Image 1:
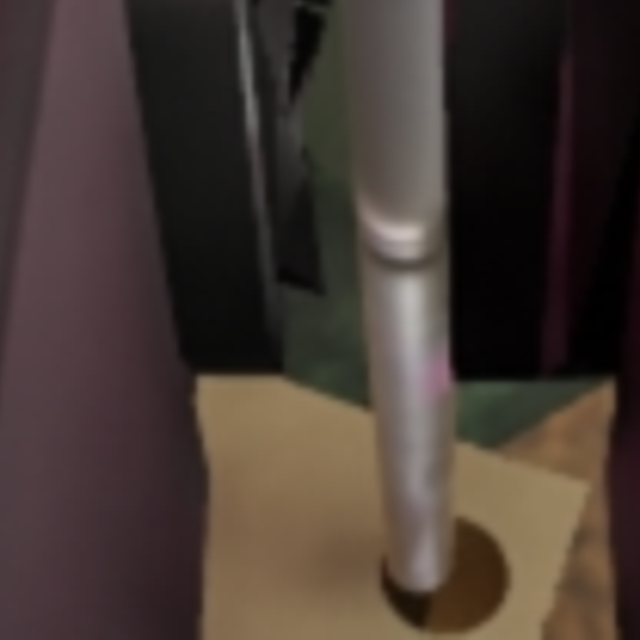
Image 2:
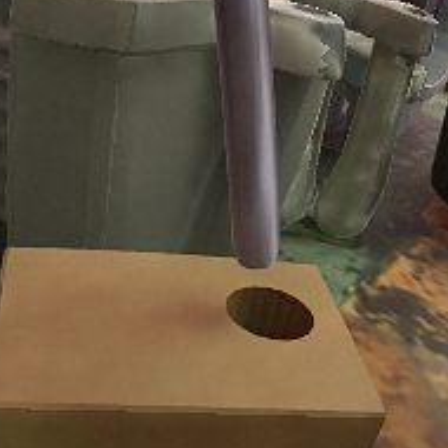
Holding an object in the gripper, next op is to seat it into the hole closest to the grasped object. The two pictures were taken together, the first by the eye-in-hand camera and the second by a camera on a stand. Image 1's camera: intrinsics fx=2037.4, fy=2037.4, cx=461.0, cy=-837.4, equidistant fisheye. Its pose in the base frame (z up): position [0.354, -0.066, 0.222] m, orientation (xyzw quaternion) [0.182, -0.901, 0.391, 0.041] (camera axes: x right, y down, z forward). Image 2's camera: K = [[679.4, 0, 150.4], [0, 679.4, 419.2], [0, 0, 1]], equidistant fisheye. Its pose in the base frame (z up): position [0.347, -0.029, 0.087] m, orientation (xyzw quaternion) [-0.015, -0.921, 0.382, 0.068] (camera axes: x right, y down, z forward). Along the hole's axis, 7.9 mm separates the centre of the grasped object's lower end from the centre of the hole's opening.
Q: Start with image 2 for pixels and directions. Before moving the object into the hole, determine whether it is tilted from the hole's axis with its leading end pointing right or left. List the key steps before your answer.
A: Leading end at (257, 259)
20 mm back along its center line: (247, 85)
If it were straight, that would be at (296, 89)
The difference has a component of 48.1 px left
At about 10.31 px/mm, that's 48.1 / 10.31 = 4.7 mm
Its back end leans asin(4.7 / 20) = 14° that way, so its leading end points right
Answer: Right
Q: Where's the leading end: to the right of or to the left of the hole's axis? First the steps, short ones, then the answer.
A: Leading end at (257, 259), hole at (270, 312)
Gap along the axis ≈ 7.9 mm
Pushed straight in, it lands at (243, 316)
Its miss has a component of 25.2 px left
Scale that way ≈ 8.37 px/mm
Offset = 25.2 / 8.37 = 3.0 mm
Answer: Left
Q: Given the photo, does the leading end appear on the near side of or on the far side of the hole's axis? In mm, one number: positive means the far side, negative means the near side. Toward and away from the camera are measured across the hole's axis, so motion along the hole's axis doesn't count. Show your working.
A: Image 2: leading end at (257, 259), hole at (270, 312)
Image 1: leading end at (419, 566), hole at (445, 575)
Let g be the gap along the axis, d the offset away from image 2's camera, and s the offset to the right in image 2
s ≈ -3.0 mm
In image 2 it looks 5.3 mm out along the axis: 0.84 g + 0.55 d + 0.01 s = 5.3
In image 1 it looks -1.6 mm out along the axis: 0.23 g + 0.86 d + 0.47 s = -1.6
Solving: g = 7.9 mm, d = -2.3 mm
Answer: -2.3
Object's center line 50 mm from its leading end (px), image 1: (414, 397)
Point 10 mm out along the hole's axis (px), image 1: (471, 565)
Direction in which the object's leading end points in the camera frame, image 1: [-0.01, 0.79, 0.62]
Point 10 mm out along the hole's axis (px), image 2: (289, 241)
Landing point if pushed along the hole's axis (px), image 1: (400, 574)
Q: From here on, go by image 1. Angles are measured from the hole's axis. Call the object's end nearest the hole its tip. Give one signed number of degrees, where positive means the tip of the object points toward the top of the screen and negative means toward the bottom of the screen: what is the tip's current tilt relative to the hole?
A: -7
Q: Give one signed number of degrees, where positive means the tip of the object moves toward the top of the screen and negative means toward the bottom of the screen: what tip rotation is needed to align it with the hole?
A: 7
